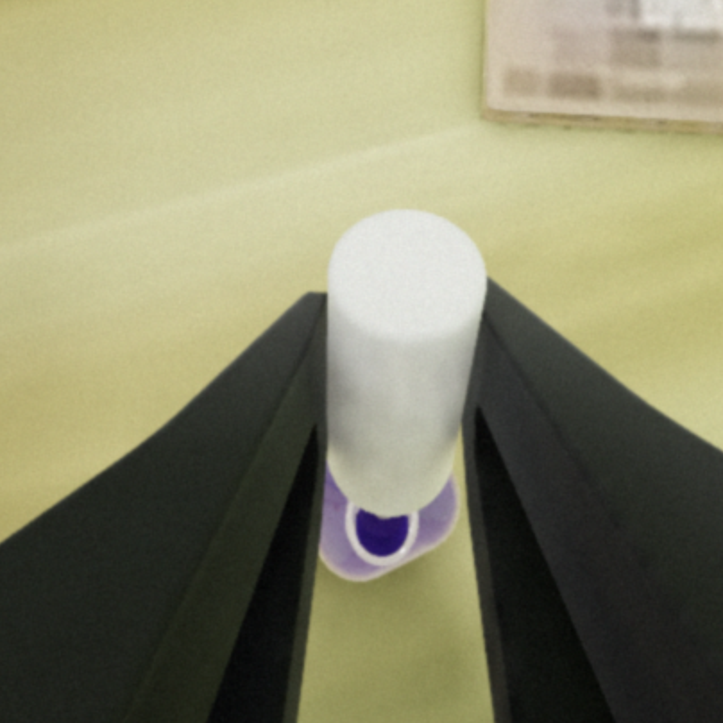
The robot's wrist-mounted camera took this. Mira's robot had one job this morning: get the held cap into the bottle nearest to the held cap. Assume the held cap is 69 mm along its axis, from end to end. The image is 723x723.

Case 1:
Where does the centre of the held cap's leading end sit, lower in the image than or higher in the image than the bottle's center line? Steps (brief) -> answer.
Leading end at (383, 508), bottle at (382, 525)
Gap along the axis ≈ 3.6 mm
Pushed straight in, it lands at (383, 504)
Its miss has a component of 21.2 px toward the top of the picture
Scale that way ≈ 6.67 px/mm
Offset = 21.2 / 6.67 = 3.2 mm
Answer: Higher
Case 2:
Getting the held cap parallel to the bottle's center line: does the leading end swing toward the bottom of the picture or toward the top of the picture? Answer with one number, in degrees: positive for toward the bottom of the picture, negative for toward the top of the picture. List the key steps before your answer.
Leading end at (383, 508)
50 mm back along its center line: (397, 366)
If it were straight, that would be at (385, 628)
The difference has a component of 250.6 px toward the top of the picture
At about 11.52 px/mm, that's 250.6 / 11.52 = 21.8 mm
Its back end leans asin(21.8 / 50) = 26° that way, so its leading end points toward the bottom of the picture
Answer: -26
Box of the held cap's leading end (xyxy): [372, 495, 395, 522]
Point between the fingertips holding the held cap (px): (394, 324)
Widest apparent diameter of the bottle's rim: 61 px
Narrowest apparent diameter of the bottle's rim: 52 px
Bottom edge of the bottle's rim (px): (381, 556)
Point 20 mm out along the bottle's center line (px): (381, 559)
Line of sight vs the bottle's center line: 12 degrees
